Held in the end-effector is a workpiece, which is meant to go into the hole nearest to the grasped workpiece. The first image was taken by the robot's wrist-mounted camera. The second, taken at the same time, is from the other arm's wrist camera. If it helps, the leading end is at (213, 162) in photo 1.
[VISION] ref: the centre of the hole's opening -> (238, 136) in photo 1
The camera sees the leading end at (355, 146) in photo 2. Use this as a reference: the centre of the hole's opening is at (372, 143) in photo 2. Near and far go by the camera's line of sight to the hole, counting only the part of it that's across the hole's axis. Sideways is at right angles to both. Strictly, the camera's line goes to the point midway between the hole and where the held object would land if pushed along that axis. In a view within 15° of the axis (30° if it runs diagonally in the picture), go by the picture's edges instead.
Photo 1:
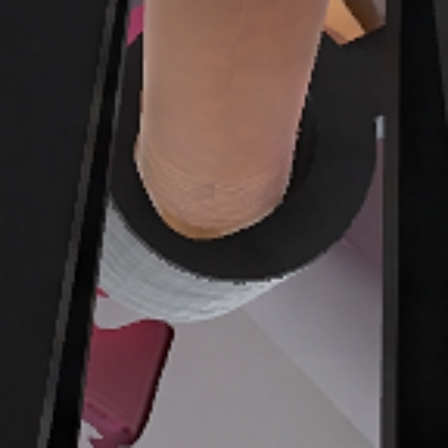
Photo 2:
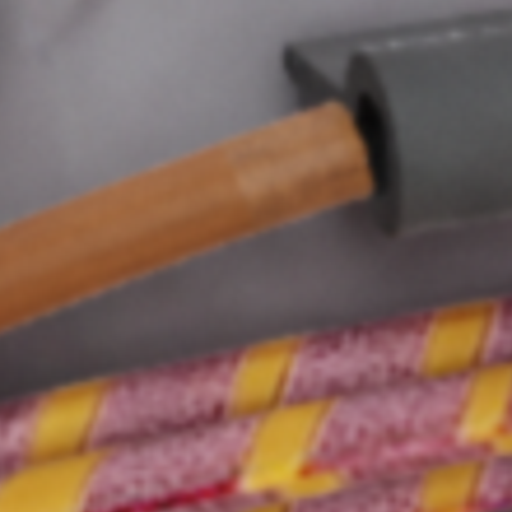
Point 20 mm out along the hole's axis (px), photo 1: (264, 107)
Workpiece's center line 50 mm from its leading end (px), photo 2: (84, 246)
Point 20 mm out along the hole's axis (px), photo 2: (261, 164)
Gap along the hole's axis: 4 mm
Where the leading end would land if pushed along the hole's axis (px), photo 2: (379, 142)
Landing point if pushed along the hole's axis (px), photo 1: (208, 167)

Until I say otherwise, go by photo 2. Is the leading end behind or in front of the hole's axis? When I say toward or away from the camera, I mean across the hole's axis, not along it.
In front

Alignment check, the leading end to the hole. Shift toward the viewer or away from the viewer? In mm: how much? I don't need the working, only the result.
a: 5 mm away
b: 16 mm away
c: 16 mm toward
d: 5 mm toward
a

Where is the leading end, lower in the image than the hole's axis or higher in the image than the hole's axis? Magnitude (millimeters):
0 mm

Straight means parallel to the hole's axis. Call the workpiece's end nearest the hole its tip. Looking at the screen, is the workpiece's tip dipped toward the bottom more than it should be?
No

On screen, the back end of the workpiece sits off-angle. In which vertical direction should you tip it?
Up
